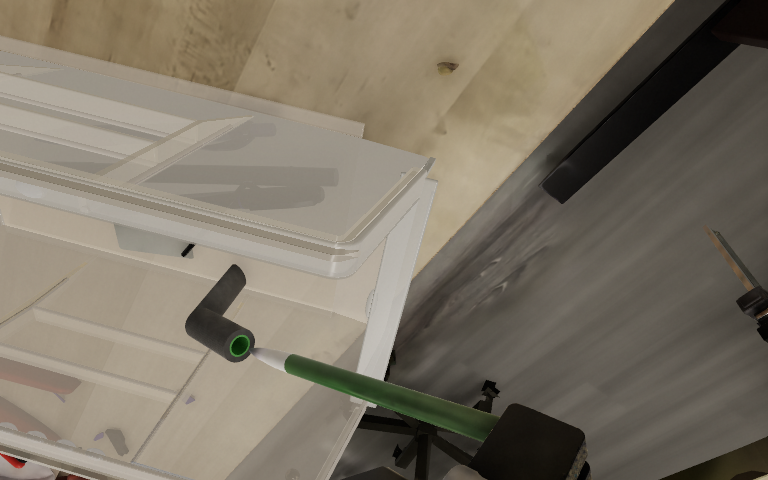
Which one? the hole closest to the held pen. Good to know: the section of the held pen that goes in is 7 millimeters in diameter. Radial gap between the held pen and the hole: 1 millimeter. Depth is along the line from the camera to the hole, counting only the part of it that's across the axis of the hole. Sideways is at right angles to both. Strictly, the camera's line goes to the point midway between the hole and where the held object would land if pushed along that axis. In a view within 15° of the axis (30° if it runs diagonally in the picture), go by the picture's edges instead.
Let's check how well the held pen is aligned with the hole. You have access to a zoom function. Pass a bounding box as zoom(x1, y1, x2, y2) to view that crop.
zoom(220, 310, 320, 410)
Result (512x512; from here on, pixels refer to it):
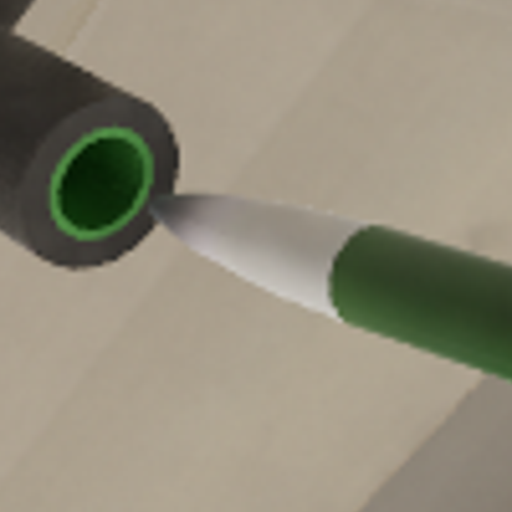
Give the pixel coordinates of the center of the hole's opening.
[102, 183]
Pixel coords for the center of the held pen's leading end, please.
[151, 203]
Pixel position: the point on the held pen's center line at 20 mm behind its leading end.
[282, 247]
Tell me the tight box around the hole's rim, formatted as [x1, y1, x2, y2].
[58, 136, 144, 230]
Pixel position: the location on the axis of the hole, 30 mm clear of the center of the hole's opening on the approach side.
[289, 290]
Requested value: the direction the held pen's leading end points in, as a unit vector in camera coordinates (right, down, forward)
[-0.77, -0.04, 0.63]
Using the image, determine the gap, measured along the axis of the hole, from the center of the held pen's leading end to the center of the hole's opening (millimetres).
2
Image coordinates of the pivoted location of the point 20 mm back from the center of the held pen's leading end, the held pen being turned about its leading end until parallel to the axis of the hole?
[274, 273]
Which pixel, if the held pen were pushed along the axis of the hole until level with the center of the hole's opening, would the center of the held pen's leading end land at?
[138, 196]
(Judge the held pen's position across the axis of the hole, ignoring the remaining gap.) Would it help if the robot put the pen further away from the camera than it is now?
No
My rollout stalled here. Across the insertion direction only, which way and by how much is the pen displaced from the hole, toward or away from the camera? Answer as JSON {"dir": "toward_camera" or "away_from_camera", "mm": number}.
{"dir": "away_from_camera", "mm": 4}
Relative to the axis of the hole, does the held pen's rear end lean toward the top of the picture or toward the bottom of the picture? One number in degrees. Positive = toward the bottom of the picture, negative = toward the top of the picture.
-7
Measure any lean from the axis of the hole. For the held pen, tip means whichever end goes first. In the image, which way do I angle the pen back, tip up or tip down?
Tip up
